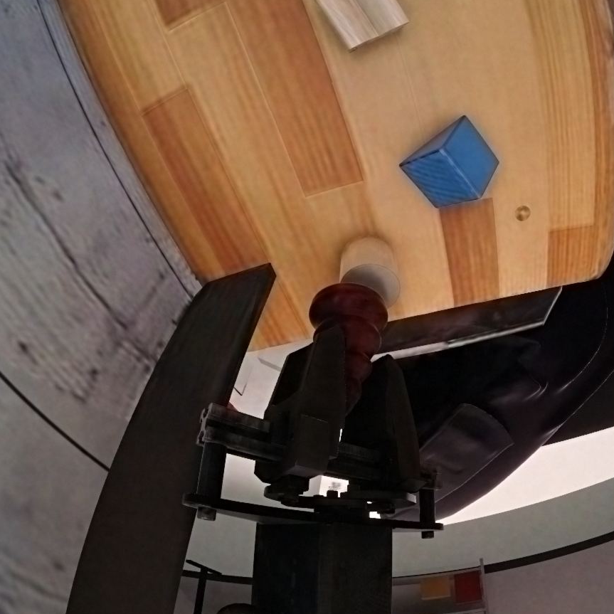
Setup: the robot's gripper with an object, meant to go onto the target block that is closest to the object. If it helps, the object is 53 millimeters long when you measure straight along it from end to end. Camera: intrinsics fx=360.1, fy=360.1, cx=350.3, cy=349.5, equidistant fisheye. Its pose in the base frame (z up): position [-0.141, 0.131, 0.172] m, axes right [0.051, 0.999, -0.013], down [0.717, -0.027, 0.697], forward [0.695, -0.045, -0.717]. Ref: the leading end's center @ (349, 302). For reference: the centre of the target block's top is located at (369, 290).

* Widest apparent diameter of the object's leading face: 69 px
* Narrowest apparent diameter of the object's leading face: 43 px
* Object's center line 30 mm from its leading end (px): (345, 363)
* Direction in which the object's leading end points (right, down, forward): [0.04, -0.86, 0.51]
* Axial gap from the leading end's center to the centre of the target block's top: 10 mm
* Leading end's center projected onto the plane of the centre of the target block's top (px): (349, 289)
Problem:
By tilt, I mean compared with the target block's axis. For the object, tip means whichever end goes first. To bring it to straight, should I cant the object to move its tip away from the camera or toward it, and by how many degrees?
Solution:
Tip away from the camera, 15.0°
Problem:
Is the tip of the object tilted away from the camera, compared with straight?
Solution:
No
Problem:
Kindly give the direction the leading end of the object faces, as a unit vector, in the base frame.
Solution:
[-0.26, 0.04, -0.97]
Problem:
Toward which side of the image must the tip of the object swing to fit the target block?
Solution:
Left
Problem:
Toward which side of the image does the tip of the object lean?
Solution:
Right
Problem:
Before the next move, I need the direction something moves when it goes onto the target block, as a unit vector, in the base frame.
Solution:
[0.00, 0.00, -1.00]
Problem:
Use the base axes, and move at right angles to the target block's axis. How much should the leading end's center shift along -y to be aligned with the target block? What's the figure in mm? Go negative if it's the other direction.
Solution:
-9
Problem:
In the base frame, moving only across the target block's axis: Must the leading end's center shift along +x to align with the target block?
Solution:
Yes
